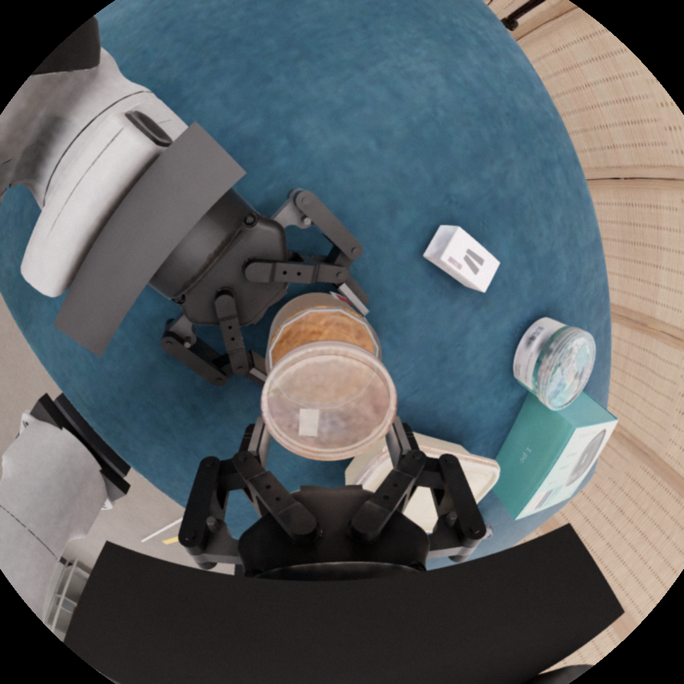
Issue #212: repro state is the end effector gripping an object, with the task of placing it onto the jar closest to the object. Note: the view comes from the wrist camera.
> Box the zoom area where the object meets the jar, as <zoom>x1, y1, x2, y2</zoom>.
<zoom>210, 210, 470, 470</zoom>
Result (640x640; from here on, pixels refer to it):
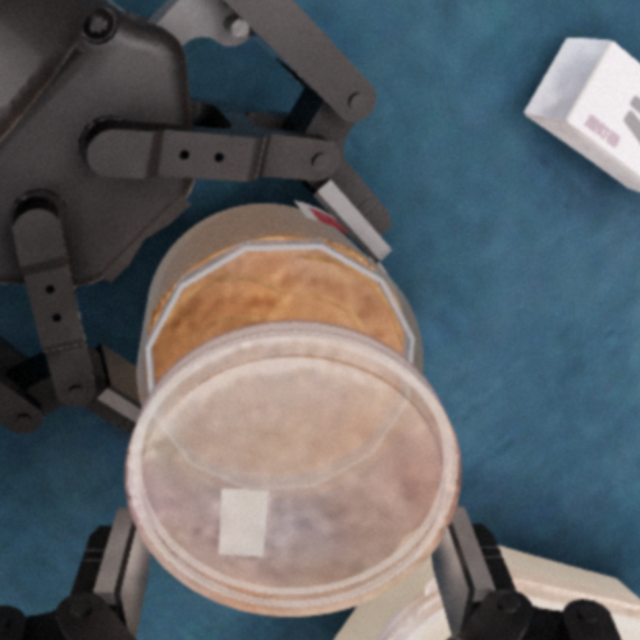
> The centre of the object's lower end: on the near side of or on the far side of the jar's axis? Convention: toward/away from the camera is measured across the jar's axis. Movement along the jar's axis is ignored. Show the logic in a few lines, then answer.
Leading end at [292, 471], jar at [282, 376]
Gap along the axis ≈ 23.6 mm
Pushed straight on, it lands at [282, 429]
Its miss has a component of 51.4 px to the far side
Scale that way ≈ 3.05 px/mm
Offset = 51.4 / 3.05 = 16.9 mm
So: Far side
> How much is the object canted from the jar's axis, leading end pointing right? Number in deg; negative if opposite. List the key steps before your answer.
Leading end at [292, 471]
10 mm back along its center line: [293, 492]
If it were straight, that would be at [298, 492]
The difference has a component of 4.1 px left
At about 3.94 px/mm, that's 4.1 / 3.94 = 1.0 mm
Its rear end leans asin(1.0 / 10) = 6° that way, so its leading end points right
So: 6
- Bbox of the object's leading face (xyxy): [132, 318, 451, 591]
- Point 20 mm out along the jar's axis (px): [291, 408]
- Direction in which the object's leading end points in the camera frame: [-0.06, -0.35, 0.93]
